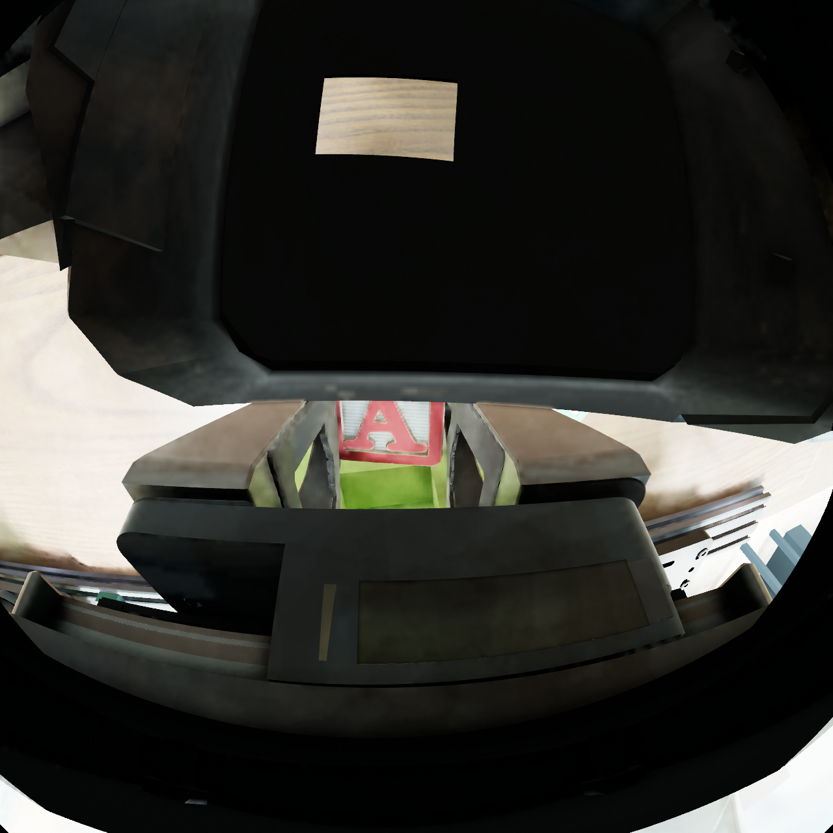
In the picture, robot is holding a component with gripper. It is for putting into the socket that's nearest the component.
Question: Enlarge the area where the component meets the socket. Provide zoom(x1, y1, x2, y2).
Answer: zoom(230, 330, 530, 630)
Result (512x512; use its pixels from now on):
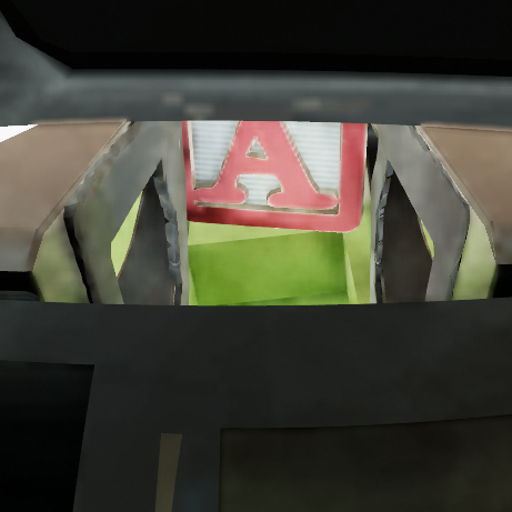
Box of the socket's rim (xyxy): [171, 228, 366, 364]
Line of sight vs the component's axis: 58°
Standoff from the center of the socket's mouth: 23.9 mm
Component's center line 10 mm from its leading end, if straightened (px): (273,128)
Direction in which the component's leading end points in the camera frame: [-0.01, 0.87, 0.49]
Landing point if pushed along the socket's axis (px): (293,281)
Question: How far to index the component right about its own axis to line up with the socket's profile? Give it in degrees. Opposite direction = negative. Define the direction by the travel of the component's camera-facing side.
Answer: 10
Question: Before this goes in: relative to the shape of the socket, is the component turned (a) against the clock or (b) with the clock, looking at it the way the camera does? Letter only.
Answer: b
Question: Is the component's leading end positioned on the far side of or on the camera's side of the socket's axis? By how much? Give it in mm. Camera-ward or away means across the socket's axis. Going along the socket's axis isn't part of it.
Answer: 1.4 mm to the far side
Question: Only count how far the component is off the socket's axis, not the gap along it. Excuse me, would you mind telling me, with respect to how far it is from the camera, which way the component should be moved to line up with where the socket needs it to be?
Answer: Nearer the camera
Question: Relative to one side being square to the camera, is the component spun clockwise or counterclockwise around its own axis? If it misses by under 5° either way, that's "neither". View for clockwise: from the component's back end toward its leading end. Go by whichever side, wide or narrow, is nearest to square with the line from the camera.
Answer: Clockwise
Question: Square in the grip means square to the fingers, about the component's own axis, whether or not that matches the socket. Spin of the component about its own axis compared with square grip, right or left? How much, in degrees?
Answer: 8° left
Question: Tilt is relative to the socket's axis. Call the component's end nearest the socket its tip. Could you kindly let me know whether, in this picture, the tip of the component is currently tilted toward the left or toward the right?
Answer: The tip is tilted toward the left.
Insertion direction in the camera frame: [0.08, 0.87, 0.49]
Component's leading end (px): (280,178)
